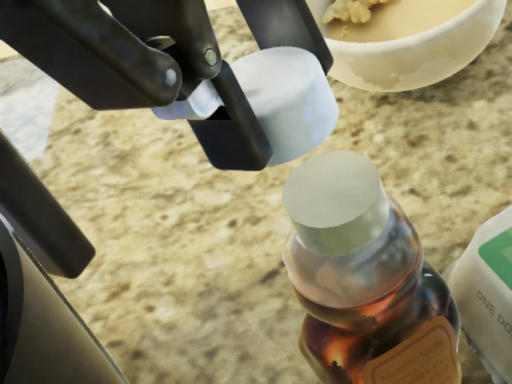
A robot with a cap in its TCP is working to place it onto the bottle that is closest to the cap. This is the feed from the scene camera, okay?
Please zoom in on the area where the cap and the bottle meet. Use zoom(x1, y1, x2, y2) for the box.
zoom(190, 0, 420, 230)
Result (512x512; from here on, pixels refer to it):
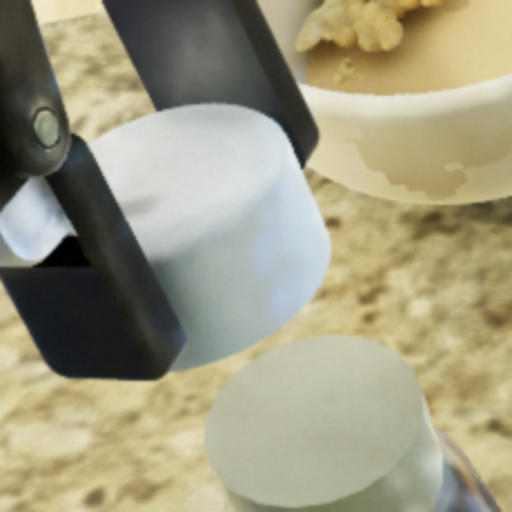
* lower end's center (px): [198, 283]
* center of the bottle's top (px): [312, 417]
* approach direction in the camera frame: [0.28, 0.64, 0.72]
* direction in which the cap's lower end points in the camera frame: [0.32, 0.73, 0.60]
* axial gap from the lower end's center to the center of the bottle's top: 33.0 mm
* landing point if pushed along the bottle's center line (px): [253, 426]
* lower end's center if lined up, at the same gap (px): [261, 272]
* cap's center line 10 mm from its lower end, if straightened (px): [180, 235]

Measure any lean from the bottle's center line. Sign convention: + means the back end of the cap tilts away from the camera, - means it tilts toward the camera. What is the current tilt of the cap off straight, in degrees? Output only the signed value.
+8.6

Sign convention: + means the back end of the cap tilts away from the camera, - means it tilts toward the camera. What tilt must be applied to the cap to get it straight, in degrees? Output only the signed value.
-8.6

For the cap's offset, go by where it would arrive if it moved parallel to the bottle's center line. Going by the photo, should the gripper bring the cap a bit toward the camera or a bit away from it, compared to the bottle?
A bit toward the camera, 2.7 mm.
